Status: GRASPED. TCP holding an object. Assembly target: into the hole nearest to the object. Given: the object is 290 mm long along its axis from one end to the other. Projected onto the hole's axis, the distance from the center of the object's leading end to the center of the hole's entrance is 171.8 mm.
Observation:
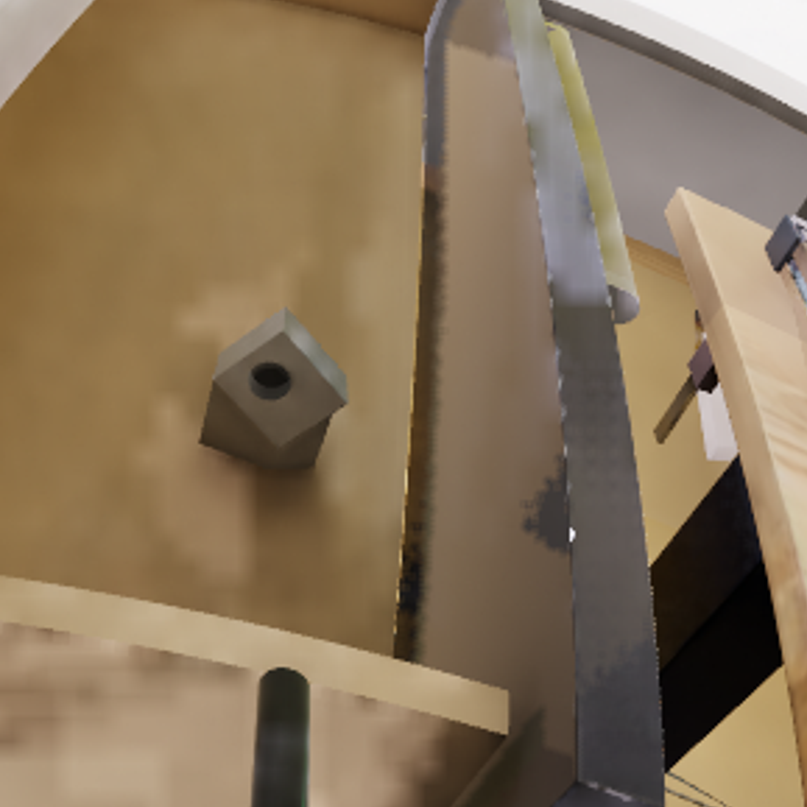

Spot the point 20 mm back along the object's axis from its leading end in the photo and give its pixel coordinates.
[280, 754]
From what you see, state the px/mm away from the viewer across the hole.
2.8
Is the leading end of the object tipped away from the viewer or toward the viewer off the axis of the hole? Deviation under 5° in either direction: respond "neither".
neither
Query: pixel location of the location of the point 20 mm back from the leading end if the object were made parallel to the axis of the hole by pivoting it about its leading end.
[279, 753]
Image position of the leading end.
[284, 686]
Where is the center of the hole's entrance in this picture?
[269, 381]
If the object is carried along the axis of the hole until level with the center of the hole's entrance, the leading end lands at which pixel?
[301, 380]
